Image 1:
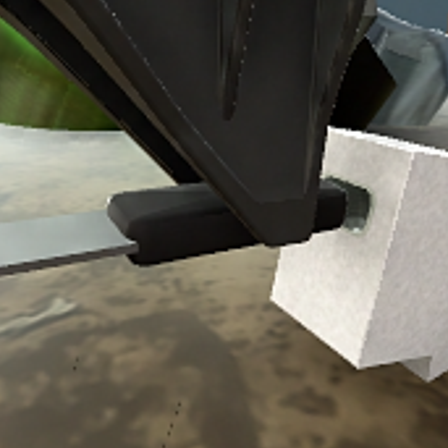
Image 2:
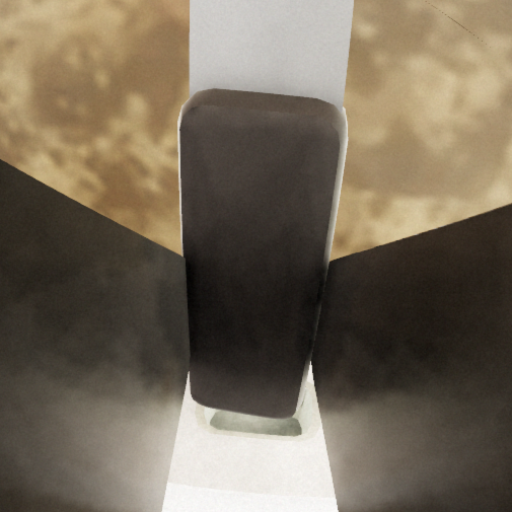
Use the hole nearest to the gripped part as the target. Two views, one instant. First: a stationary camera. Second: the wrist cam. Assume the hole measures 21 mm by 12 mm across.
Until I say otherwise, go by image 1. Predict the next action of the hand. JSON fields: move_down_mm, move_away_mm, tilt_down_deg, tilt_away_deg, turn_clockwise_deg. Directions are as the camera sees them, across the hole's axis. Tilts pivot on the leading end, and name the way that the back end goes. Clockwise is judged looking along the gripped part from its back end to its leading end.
{"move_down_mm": 1.3, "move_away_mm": 2.9, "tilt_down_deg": -10, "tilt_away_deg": -2, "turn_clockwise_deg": -5}
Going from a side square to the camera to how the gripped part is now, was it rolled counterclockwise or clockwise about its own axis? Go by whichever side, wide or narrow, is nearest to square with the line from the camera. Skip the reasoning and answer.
clockwise
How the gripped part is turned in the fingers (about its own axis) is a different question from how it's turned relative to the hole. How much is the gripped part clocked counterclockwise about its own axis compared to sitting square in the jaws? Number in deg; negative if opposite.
-10
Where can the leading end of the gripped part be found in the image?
(328, 197)
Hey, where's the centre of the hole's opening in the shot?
(342, 203)
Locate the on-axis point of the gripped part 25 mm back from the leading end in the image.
(246, 210)
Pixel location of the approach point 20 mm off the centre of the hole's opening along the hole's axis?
(283, 199)
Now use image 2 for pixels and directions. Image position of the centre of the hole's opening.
(258, 406)
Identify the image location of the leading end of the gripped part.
(246, 396)
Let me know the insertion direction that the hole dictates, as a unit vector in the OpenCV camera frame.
[-0.03, 0.78, 0.62]
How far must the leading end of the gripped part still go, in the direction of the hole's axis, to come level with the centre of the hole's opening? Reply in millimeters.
7.6 mm
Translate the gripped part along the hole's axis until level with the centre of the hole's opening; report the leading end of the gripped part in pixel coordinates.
(245, 413)
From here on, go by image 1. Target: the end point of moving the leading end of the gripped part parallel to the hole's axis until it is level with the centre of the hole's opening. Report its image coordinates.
(350, 199)
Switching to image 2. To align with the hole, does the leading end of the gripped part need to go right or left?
right
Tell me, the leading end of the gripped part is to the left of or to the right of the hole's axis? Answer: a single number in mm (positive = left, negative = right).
2.5
